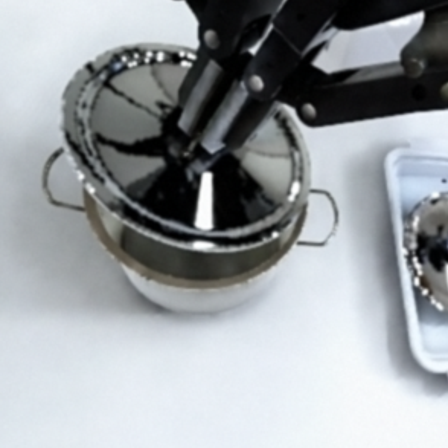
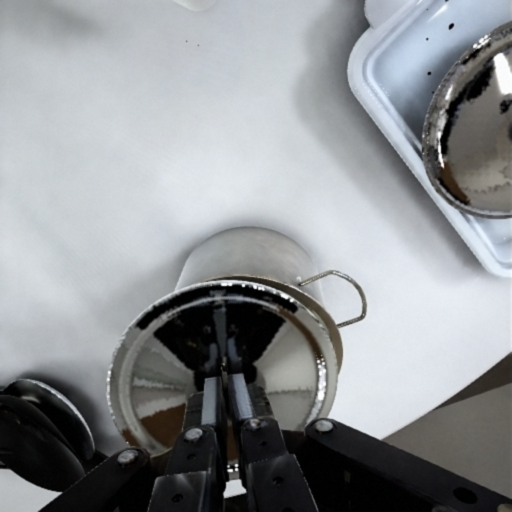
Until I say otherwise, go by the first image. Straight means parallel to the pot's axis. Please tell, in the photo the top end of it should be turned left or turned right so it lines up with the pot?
left
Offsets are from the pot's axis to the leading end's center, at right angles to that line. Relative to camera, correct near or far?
Near
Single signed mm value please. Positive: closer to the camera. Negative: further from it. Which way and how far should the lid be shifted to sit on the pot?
8.9
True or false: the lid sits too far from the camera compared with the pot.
True
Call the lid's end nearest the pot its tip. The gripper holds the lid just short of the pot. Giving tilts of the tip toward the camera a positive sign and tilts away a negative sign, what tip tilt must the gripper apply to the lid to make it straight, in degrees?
-2.4°
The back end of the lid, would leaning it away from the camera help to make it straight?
No
